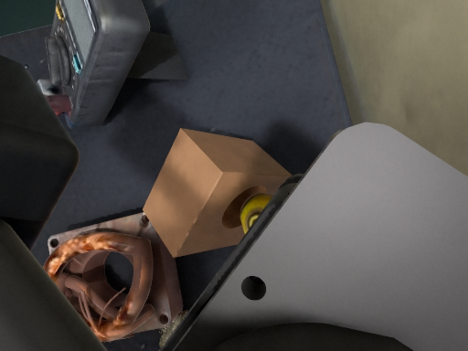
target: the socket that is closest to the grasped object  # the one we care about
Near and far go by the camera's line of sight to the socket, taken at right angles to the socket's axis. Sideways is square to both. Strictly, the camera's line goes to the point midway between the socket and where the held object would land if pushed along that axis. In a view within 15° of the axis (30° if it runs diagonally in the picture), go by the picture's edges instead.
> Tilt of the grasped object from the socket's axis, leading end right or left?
left
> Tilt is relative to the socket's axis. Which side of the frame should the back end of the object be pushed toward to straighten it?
Left
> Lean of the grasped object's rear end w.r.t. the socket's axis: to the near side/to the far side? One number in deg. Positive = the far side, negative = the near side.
7
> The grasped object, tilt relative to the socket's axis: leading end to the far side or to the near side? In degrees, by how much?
7° to the near side
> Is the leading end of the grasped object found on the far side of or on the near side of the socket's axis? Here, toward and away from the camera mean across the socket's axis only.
near side
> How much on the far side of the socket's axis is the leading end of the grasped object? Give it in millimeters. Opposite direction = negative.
-7.2
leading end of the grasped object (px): (248, 202)
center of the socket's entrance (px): (245, 207)
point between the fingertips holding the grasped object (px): (313, 258)
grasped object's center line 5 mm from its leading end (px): (255, 208)
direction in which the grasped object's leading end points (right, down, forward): [-0.67, -0.60, 0.43]
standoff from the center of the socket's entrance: 3.0 mm
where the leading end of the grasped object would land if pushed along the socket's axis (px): (245, 199)
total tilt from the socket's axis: 8°
